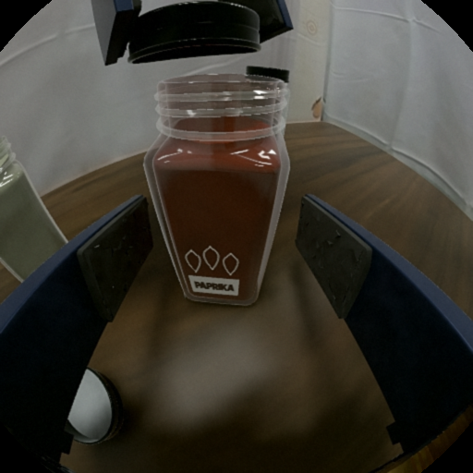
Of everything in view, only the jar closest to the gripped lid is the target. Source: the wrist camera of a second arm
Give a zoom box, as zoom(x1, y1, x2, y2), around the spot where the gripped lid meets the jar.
zoom(60, 0, 340, 280)
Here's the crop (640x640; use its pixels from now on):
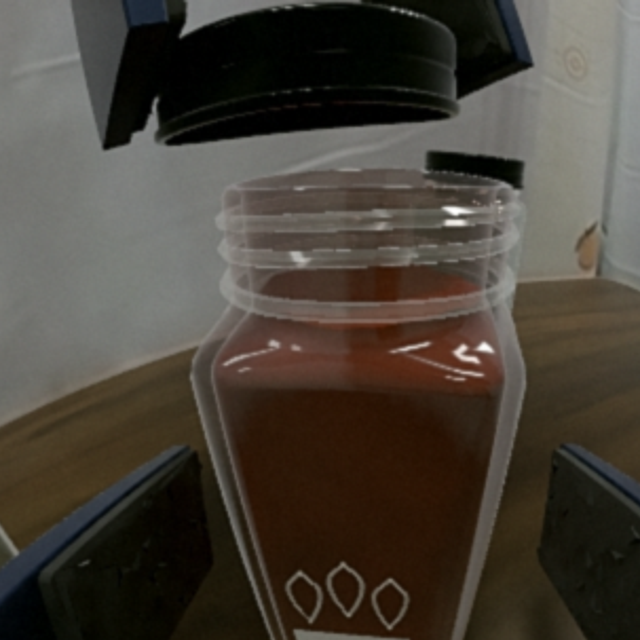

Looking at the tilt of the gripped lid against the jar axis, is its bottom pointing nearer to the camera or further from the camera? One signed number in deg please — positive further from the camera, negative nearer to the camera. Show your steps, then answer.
If it were straight, the gripped lid would be seen about 93° from end-on
It's seen about 95° from end-on
Its top leans 95 - 93 = 2° further from the camera, so its bottom points nearer to the camera
So: -2

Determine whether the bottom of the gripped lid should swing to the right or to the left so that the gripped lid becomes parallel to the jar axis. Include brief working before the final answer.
Bottom at (307, 121)
10 mm back along its center line: (304, 58)
If it were straight, that would be at (306, 58)
The difference has a component of 2.7 px to the left
At about 7.5 px/mm, that's 2.7 / 7.5 = 0.4 mm
Its top leans asin(0.4 / 10) = 2° that way, so its bottom points to the right
So: Left

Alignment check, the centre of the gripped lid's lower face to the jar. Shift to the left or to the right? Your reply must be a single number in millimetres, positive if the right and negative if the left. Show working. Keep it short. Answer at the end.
Bottom at (307, 121), jar at (368, 174)
Gap along the axis ≈ 8.0 mm
Pushed straight on, it lands at (308, 172)
Its miss has a component of 60.5 px to the left
Scale that way ≈ 7.62 px/mm
Offset = 60.5 / 7.62 = 7.9 mm
So: +7.9

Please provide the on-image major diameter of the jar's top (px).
294

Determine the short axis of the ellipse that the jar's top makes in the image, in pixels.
24
